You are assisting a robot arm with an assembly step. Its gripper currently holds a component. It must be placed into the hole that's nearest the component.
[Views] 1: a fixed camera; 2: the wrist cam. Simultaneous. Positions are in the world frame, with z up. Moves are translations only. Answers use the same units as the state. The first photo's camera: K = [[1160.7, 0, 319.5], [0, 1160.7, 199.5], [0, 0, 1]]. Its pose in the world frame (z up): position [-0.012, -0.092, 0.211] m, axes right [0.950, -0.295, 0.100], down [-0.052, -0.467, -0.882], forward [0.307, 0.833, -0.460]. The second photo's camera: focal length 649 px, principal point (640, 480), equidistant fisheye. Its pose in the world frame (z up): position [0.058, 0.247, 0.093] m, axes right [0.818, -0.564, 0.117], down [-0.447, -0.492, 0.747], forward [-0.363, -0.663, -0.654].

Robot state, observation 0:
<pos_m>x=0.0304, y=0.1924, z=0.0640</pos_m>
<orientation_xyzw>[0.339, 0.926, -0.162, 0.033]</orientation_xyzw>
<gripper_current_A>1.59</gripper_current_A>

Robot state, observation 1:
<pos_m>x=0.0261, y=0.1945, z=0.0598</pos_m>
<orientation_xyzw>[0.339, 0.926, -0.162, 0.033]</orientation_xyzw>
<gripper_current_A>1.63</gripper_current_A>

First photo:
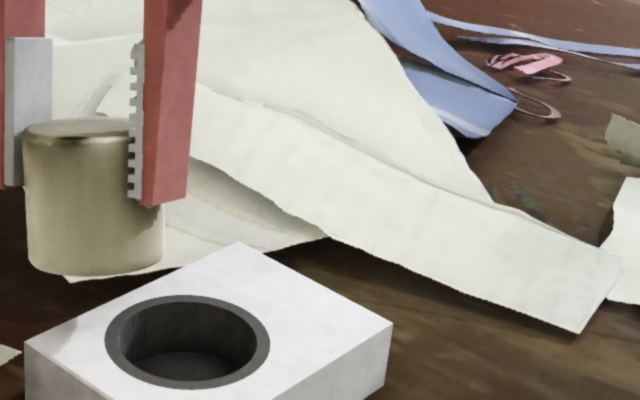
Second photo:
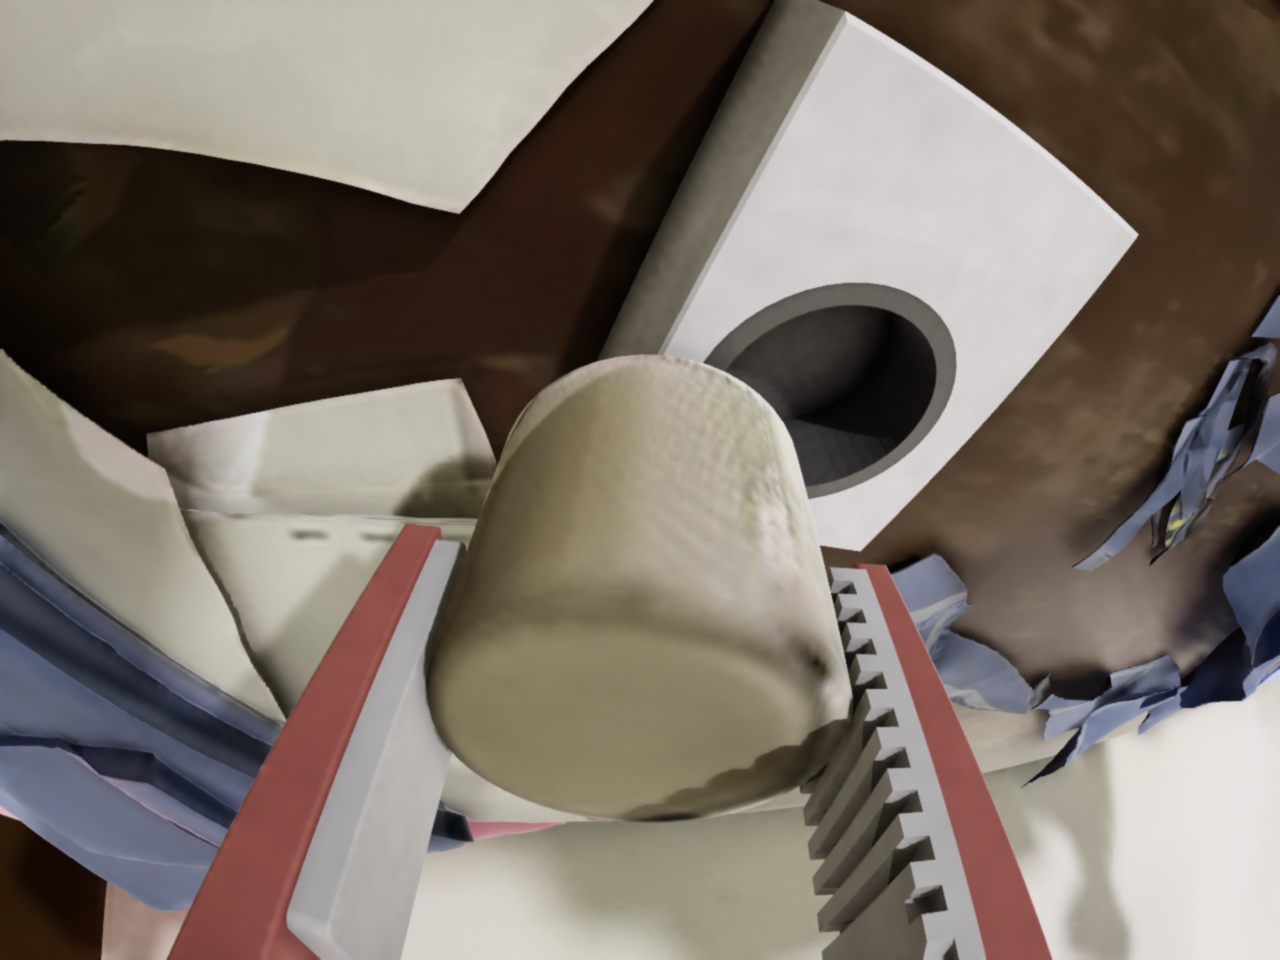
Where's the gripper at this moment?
x=0.0261, y=0.1945, z=0.0598
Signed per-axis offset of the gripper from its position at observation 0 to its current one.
x=-0.0043, y=0.0021, z=-0.0042
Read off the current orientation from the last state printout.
[0.339, 0.926, -0.162, 0.033]
